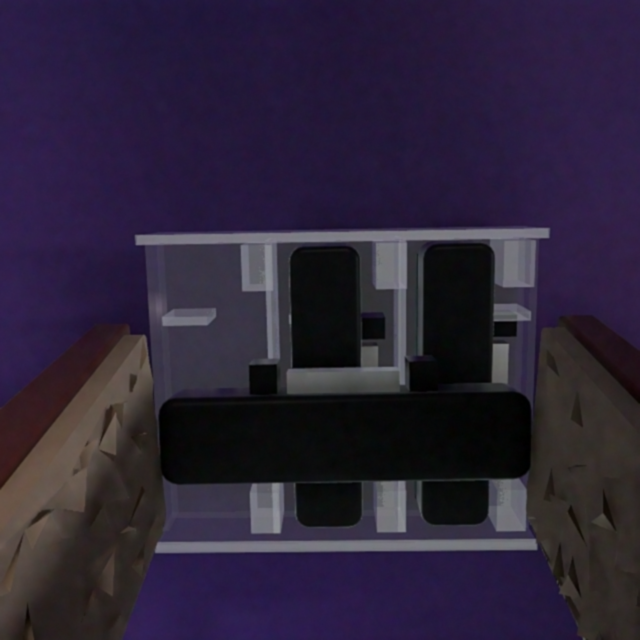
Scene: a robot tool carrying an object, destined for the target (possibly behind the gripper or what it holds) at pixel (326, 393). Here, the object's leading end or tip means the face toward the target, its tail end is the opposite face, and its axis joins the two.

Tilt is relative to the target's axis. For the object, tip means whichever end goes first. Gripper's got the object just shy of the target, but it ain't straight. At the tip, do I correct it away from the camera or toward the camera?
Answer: Toward
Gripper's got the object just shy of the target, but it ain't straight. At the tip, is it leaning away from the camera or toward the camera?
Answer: Away
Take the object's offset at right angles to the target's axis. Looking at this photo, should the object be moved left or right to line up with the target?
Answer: It should be moved left.
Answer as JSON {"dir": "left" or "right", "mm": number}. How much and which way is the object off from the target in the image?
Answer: {"dir": "right", "mm": 2}
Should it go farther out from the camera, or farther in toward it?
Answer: Farther out from the camera, 2 mm.
